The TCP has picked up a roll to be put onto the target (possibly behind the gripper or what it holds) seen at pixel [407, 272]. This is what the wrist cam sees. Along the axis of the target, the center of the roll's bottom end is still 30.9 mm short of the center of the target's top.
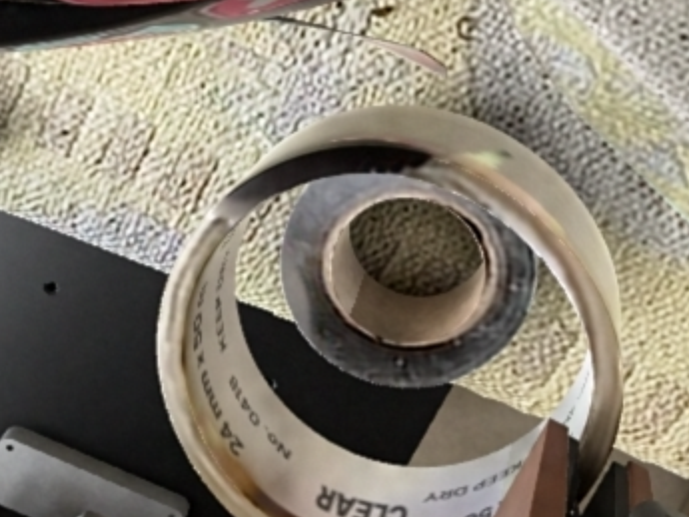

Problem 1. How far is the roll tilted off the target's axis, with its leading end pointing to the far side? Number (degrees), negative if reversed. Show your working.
If it were straight, the roll would be seen about 34° from end-on
It's seen about 29° from end-on
Its rear end leans 34 - 29 = 5° to the near side, so its leading end points to the far side
Answer: 5

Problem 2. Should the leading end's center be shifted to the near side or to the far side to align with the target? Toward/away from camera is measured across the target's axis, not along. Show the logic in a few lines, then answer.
Leading end at (410, 300), target at (407, 272)
Gap along the axis ≈ 30.9 mm
Pushed straight on, it lands at (423, 230)
Its miss has a component of 43.3 px to the near side
Scale that way ≈ 3.43 px/mm
Offset = 43.3 / 3.43 = 12.6 mm
Answer: far side

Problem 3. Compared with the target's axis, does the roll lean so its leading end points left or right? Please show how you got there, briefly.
Leading end at (410, 300)
20 mm back along its center line: (393, 347)
If it were straight, that would be at (400, 356)
The difference has a component of 8.9 px left
At about 4.85 px/mm, that's 8.9 / 4.85 = 1.8 mm
Its rear end leans asin(1.8 / 20) = 5° that way, so its leading end points right
Answer: right

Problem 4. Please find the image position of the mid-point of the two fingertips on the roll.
(568, 500)

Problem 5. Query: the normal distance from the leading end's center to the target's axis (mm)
12.8 mm
